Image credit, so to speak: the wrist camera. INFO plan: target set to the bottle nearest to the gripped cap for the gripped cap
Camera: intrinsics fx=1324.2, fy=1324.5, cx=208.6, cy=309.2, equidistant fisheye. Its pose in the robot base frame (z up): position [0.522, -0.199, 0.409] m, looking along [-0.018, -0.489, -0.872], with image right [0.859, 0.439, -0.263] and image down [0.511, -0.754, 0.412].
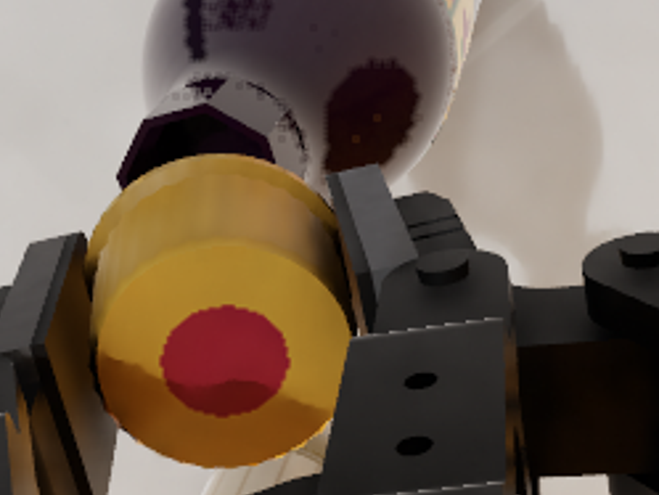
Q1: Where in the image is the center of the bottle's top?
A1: (200, 188)
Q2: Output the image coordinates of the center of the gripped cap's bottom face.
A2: (218, 279)
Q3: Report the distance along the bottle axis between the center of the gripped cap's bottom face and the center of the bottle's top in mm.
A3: 33.3 mm
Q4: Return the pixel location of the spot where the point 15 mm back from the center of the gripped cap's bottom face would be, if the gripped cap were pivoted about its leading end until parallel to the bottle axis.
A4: (183, 331)
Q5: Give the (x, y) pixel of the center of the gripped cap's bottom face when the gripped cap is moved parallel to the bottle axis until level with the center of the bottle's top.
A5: (277, 189)
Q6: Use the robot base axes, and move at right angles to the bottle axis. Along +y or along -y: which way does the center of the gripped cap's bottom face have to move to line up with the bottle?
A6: -y
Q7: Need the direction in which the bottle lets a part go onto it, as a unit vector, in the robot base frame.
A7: [0.00, 0.00, -1.00]
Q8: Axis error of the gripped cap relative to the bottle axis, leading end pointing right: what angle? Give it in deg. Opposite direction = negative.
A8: -17
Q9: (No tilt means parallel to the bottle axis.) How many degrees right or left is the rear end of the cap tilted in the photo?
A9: 17° right.
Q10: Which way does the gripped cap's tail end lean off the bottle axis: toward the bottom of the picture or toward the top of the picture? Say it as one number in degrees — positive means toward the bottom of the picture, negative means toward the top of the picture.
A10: 3
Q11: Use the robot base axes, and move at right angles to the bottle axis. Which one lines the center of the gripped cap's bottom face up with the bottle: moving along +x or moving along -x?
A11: -x
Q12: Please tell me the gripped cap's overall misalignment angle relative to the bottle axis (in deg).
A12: 17 degrees
